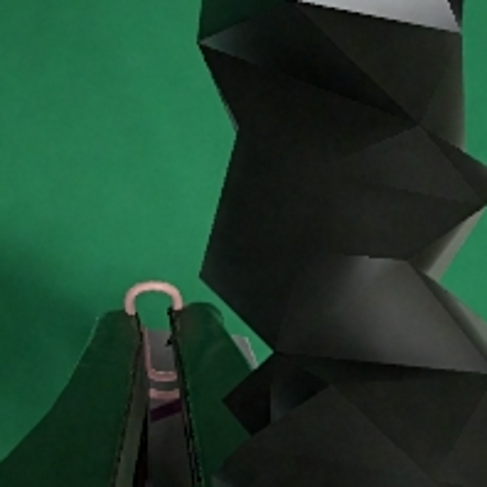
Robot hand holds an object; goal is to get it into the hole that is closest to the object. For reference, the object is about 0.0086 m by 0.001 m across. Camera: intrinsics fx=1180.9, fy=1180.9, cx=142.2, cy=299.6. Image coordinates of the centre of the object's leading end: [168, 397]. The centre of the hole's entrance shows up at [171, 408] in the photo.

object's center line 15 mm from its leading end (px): [162, 341]
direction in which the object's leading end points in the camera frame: [0.07, 0.58, 0.81]
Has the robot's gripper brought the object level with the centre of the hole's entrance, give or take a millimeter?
yes
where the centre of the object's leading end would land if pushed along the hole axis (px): [169, 400]
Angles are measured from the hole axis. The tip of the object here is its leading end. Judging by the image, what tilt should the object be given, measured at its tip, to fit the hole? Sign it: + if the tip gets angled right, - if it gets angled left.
10°
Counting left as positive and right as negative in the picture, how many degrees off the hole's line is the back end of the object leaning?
-10°
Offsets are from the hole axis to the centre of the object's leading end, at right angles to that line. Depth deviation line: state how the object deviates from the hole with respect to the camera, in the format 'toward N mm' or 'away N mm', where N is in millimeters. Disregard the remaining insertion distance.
away 1.5 mm
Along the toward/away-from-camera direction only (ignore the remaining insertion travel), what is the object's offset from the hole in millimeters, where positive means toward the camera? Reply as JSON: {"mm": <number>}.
{"mm": -1.5}
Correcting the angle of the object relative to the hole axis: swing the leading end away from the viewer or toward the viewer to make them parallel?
toward
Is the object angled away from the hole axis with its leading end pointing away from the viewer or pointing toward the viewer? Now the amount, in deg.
8 deg away
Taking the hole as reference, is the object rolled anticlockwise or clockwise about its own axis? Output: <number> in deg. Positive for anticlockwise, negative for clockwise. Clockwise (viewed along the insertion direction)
-14
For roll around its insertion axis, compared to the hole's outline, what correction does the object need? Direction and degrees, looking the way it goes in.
Counterclockwise 14°
